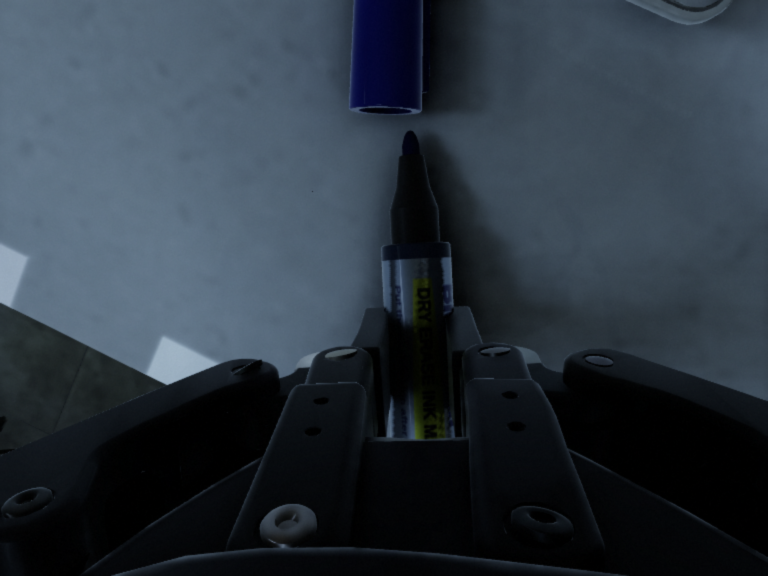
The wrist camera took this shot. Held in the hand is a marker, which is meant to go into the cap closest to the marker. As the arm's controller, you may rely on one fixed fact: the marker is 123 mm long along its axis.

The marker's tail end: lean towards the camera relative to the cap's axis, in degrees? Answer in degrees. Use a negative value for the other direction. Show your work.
If it were straight, the marker would be seen about 85° from end-on
It's seen about 76° from end-on
Its tail end leans 85 - 76 = 9° nearer to the camera, so its leading end points further from the camera
So: 9

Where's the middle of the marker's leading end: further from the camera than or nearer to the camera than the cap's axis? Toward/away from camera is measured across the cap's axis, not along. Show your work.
Leading end at (409, 130), cap at (385, 110)
Gap along the axis ≈ 4.2 mm
Pushed straight in, it lands at (410, 113)
Its miss has a component of 2.3 px further from the camera
Scale that way ≈ 0.45 px/mm
Offset = 2.3 / 0.45 = 5.1 mm
So: further

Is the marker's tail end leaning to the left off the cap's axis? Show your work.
Leading end at (409, 130)
50 mm back along its center line: (419, 317)
If it were straight, that would be at (403, 313)
The difference has a component of 14.7 px to the right
At about 3.63 px/mm, that's 14.7 / 3.63 = 4.0 mm
Its tail end leans asin(4.0 / 50) = 5° that way, so its leading end points to the left
So: no
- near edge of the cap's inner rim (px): (384, 107)
